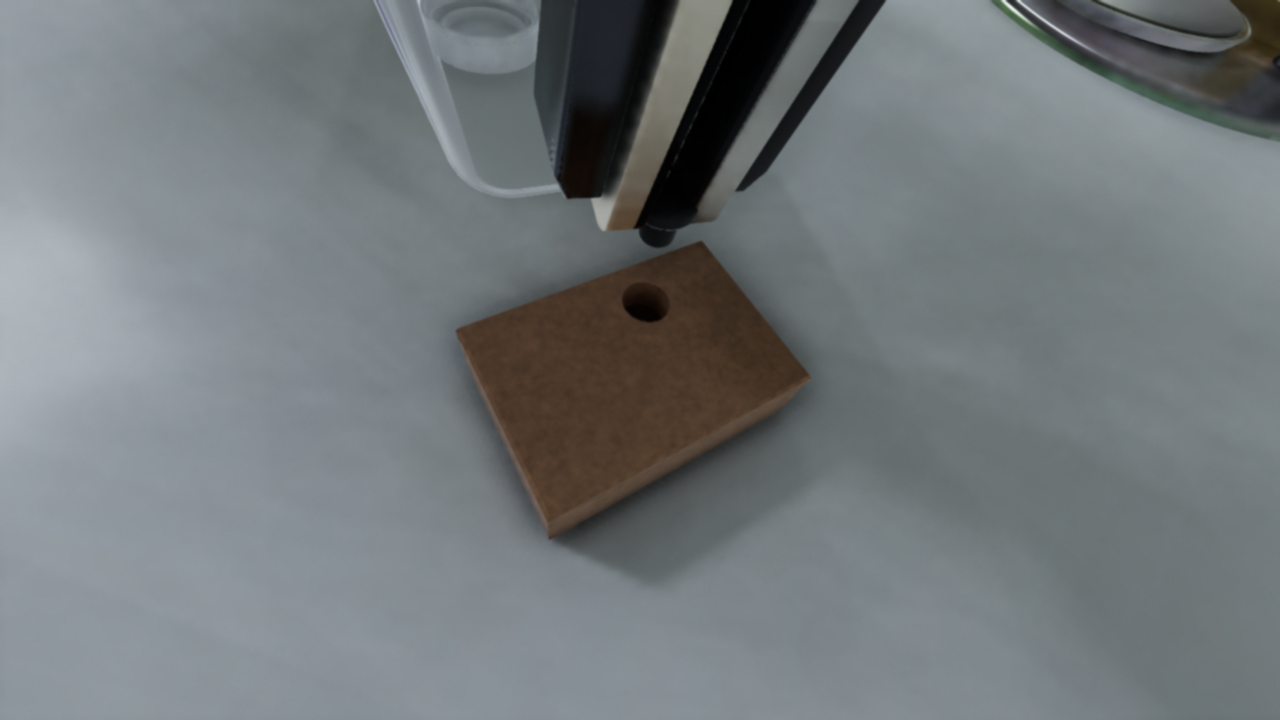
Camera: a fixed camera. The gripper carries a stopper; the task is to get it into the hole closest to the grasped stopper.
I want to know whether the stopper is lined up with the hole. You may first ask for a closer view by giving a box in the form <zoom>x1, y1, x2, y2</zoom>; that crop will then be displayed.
<zoom>570, 160, 790, 380</zoom>
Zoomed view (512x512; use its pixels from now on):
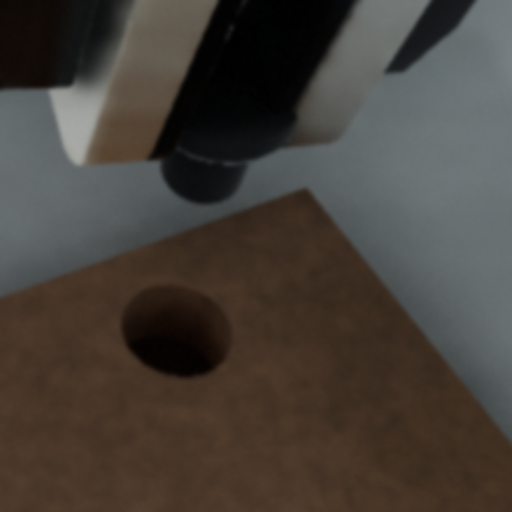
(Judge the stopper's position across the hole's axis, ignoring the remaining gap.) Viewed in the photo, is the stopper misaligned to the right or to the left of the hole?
Left
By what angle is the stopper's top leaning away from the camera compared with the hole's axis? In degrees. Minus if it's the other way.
-7.5
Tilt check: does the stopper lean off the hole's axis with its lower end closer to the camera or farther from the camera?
Farther
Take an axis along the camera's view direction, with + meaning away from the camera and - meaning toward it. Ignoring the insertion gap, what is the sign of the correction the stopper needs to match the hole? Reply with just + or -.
-
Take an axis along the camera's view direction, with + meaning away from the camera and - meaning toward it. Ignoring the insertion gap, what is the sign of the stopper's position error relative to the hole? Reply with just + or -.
+
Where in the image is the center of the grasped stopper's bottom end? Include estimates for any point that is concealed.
[200, 175]
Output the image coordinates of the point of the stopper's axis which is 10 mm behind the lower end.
[225, 77]
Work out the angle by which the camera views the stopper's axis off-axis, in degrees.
38.2°
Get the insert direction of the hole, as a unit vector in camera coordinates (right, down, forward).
[-0.14, 0.49, 0.86]
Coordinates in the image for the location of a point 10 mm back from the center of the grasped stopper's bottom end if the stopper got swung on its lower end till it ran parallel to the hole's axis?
[227, 62]
